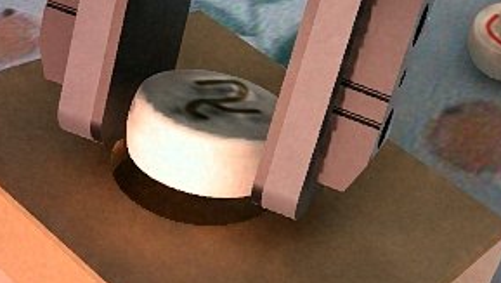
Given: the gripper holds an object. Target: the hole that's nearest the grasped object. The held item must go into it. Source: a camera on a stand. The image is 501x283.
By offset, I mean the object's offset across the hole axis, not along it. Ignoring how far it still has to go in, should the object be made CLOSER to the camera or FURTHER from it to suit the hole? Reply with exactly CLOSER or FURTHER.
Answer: FURTHER
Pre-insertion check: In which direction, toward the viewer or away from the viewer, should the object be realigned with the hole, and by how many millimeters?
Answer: Away from the viewer, 2 mm
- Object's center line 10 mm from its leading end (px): (218, 101)
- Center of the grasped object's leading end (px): (204, 159)
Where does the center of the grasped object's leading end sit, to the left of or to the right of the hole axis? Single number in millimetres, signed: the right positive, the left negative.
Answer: 0
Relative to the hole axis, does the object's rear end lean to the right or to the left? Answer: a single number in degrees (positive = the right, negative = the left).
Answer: 2
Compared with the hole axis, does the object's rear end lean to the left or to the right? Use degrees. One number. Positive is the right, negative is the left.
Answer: 2
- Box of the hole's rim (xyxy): [110, 113, 286, 225]
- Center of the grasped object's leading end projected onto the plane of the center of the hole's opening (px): (202, 173)
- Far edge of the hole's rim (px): (210, 115)
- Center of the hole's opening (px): (201, 165)
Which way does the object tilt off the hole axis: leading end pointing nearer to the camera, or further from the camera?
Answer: Nearer
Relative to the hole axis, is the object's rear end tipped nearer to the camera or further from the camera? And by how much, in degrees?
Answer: 10° further
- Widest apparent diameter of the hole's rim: 177 px
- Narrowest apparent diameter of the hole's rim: 110 px
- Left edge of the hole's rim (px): (112, 151)
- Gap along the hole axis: 3 mm
